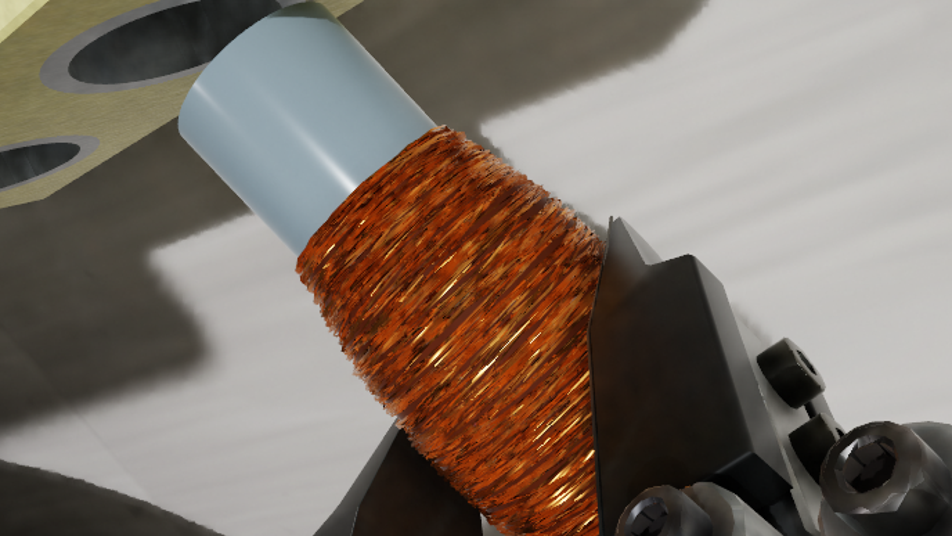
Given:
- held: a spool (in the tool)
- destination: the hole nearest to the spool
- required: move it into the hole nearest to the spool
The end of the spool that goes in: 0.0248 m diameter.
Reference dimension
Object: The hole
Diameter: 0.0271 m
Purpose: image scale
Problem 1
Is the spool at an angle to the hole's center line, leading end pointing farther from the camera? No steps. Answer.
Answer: yes

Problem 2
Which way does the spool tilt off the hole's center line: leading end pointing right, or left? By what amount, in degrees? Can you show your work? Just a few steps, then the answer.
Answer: Leading end at [257, 75]
50 mm back along its center line: [522, 356]
If it were straight, that would be at [408, 422]
The difference has a component of 123.3 px right
At about 7.42 px/mm, that's 123.3 / 7.42 = 16.6 mm
Its rear end leans asin(16.6 / 50) = 19° that way, so its leading end points left
Answer: 19 deg left
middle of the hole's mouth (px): [180, 42]
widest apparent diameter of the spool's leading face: 194 px
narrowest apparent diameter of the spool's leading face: 76 px
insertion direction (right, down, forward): [-0.37, -0.92, -0.15]
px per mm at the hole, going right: 8.1
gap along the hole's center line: 7.2 mm
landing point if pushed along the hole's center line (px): [234, 21]
